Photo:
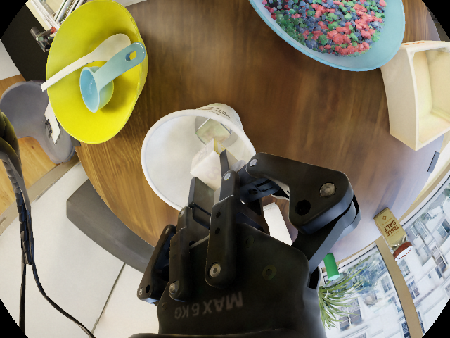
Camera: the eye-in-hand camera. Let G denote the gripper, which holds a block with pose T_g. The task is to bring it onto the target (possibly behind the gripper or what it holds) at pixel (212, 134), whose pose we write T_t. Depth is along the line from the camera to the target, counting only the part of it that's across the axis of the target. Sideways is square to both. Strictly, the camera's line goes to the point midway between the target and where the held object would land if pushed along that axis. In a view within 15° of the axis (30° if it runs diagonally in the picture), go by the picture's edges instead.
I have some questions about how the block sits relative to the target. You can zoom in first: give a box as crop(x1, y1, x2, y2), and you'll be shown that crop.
crop(170, 80, 270, 180)
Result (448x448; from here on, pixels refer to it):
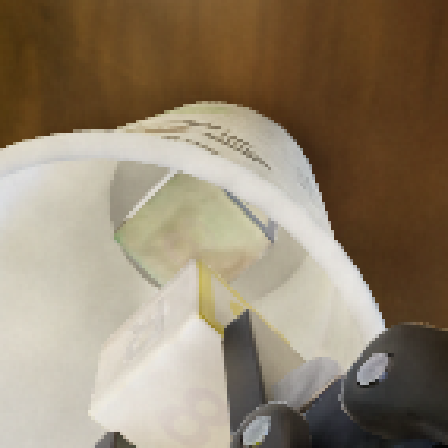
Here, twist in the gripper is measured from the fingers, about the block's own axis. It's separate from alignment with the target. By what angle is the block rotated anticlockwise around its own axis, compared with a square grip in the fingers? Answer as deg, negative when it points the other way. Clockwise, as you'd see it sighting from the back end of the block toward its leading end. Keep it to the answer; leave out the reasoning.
0
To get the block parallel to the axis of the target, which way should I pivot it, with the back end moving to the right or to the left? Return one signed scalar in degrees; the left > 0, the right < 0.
9
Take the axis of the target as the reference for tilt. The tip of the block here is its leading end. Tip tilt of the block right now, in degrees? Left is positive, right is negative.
+9°
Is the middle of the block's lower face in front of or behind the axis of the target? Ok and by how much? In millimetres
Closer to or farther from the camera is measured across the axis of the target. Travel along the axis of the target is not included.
8.4 mm behind
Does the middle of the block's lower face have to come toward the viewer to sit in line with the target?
yes
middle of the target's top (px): (191, 241)
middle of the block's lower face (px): (196, 343)
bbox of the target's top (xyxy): [108, 157, 277, 318]
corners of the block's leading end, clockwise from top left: (100, 344), (196, 253), (292, 343), (196, 423)
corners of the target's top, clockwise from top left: (108, 238), (191, 157), (277, 245), (192, 318)
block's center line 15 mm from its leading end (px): (197, 378)
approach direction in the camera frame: [0.10, -0.51, 0.86]
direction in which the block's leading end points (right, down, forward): [-0.06, -0.52, 0.85]
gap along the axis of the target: 32.9 mm
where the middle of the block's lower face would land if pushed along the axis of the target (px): (216, 285)
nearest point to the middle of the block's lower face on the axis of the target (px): (166, 293)
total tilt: 9°
